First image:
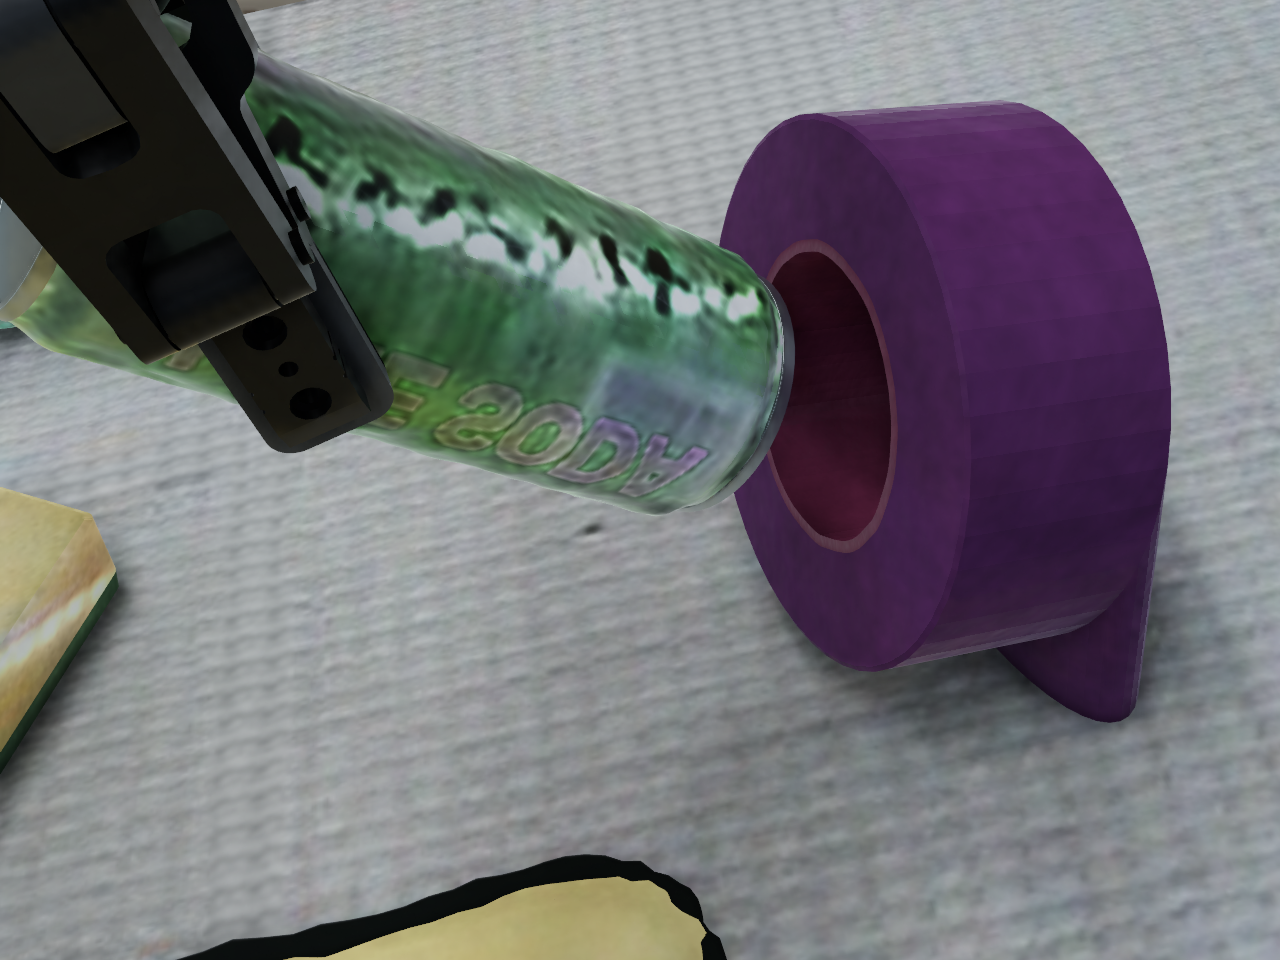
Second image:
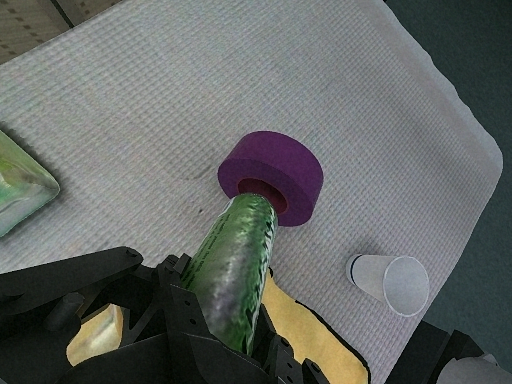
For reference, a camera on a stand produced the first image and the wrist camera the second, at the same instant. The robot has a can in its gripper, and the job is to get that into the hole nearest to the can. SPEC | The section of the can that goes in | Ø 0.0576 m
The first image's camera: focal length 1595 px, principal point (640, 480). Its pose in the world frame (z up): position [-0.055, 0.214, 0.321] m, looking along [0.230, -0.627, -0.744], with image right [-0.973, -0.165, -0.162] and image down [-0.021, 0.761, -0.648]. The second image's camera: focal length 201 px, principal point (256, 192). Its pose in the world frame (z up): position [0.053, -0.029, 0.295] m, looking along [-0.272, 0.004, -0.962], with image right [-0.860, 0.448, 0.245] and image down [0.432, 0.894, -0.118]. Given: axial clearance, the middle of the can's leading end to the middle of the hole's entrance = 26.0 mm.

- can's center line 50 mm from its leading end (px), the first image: (508, 321)
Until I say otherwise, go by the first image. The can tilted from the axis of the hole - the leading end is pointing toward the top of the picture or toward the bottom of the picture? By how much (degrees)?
down, 21°
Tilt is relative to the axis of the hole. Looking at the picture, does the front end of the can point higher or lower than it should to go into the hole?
lower
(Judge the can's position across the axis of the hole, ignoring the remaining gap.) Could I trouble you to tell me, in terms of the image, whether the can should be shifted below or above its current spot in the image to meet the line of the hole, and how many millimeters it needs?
Below, 4.6 mm
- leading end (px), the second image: (252, 213)
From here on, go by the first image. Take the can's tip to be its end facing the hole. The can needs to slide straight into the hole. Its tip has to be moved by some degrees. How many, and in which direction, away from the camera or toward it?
19 degrees, toward the camera.
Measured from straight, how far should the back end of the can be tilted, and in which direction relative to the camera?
19°, away from the camera
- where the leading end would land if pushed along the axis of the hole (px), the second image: (262, 195)
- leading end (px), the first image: (708, 390)
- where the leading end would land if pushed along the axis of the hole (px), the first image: (821, 375)
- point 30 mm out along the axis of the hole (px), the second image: (249, 218)
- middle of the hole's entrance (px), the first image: (818, 397)
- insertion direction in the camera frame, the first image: [0.93, -0.14, 0.33]
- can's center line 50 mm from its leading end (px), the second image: (238, 246)
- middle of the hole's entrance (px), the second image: (261, 197)
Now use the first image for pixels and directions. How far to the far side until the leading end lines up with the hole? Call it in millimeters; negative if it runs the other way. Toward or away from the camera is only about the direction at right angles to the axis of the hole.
+2.5
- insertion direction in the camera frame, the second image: [0.43, -0.74, 0.52]
